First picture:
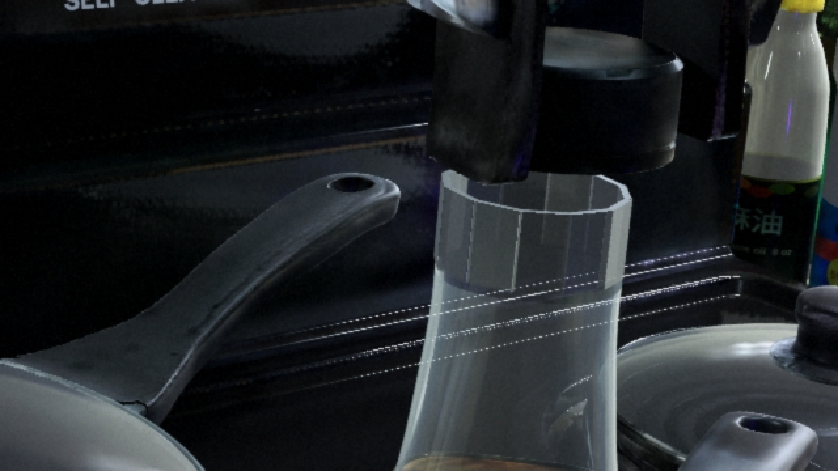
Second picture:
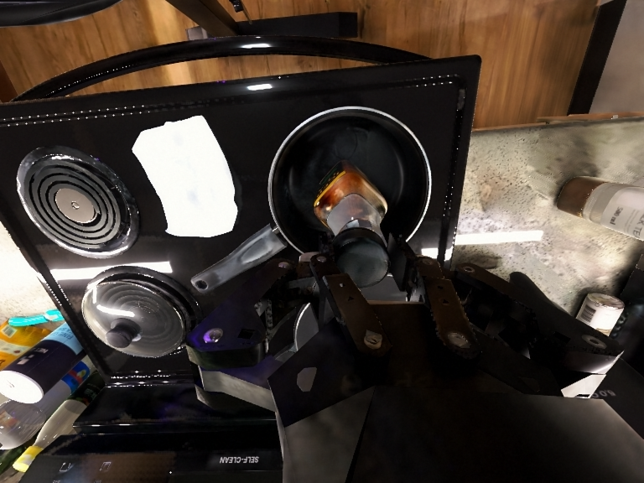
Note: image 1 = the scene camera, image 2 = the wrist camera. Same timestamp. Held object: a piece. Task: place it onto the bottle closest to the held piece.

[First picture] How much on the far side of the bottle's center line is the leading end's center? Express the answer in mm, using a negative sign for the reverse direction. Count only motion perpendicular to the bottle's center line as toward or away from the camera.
2.6

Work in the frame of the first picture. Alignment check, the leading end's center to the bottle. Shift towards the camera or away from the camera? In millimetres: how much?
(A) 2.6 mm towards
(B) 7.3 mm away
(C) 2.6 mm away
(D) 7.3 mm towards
A

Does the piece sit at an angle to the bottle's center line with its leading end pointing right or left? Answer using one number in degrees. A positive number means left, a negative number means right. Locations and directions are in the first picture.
-0.7

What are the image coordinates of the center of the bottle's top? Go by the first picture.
(536, 186)

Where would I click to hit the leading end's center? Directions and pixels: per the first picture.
(560, 153)

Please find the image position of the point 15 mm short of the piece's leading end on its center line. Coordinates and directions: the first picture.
(568, 71)

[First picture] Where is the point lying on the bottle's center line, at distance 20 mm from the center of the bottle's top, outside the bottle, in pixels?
(547, 77)

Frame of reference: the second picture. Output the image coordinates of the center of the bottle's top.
(362, 248)

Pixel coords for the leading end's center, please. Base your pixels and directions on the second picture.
(357, 251)

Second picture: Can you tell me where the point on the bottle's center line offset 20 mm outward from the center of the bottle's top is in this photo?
(366, 262)

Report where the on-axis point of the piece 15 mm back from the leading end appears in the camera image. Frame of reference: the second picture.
(360, 262)

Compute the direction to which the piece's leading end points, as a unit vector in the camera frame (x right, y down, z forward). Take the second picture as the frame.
[0.01, -0.43, 0.90]

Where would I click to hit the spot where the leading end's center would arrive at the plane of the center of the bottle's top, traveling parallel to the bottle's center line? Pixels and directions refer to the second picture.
(356, 247)

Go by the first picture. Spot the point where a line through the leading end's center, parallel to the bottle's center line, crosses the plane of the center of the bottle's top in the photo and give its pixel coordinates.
(557, 184)

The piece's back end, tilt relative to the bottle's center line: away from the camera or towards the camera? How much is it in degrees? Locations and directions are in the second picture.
Away, 0.6 degrees
